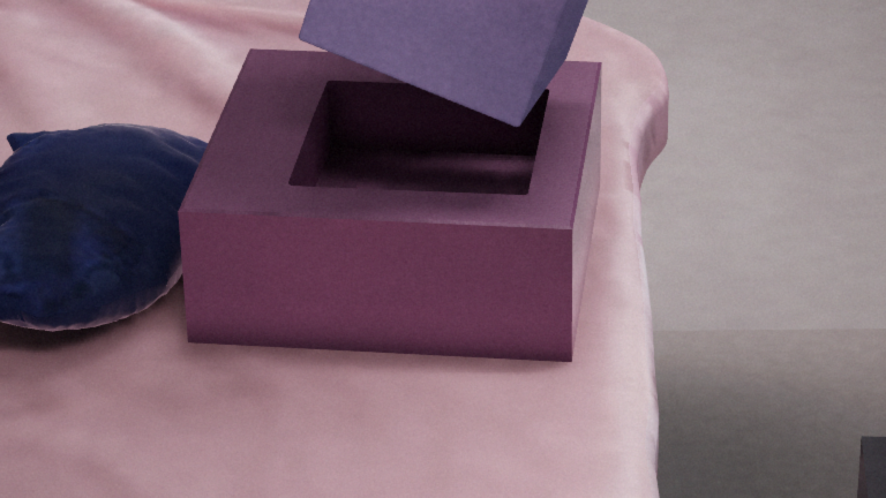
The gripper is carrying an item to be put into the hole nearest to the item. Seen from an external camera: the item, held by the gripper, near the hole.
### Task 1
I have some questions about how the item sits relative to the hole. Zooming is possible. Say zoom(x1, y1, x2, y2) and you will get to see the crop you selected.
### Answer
zoom(240, 0, 690, 450)
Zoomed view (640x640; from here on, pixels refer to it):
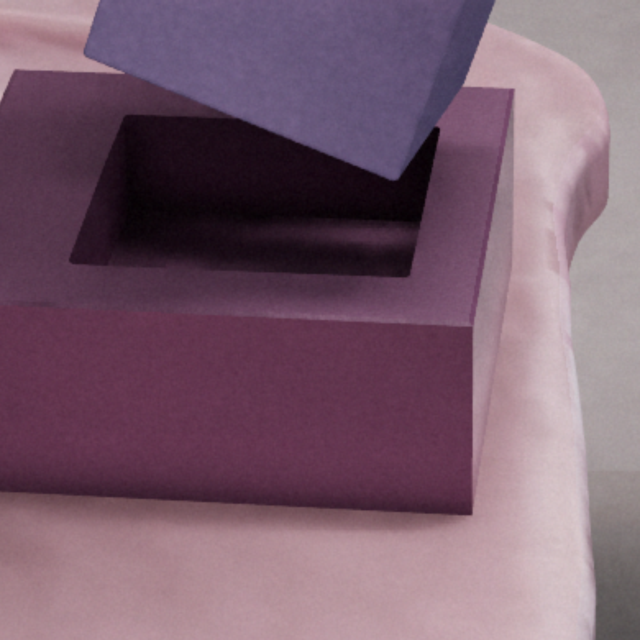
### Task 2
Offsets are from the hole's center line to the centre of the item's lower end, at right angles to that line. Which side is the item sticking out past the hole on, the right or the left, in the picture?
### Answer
right
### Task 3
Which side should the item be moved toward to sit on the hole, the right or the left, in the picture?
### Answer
left
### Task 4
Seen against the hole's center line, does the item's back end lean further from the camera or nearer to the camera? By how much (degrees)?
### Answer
further, 4°
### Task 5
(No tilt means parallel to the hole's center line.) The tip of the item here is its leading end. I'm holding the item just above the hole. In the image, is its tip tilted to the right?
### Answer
No
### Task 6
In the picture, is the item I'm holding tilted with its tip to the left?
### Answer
Yes
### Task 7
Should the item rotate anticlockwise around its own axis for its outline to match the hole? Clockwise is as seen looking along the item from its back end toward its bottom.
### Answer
yes
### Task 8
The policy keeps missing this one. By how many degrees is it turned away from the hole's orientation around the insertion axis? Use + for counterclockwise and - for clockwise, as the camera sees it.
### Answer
-8°
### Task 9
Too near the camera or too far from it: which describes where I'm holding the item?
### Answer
Too near the camera.
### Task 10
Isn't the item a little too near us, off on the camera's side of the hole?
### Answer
Yes
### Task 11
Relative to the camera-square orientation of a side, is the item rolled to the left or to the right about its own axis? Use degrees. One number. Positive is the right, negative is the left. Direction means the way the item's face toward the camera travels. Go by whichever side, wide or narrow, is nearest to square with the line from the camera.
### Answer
-8
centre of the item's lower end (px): [278, 73]
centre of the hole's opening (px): [260, 193]
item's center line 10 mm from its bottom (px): [293, 31]
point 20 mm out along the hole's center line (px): [258, 110]
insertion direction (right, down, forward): [0.02, 0.87, 0.49]
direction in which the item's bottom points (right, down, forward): [-0.32, 0.86, 0.41]
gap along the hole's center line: 29 mm
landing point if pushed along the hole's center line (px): [280, 195]
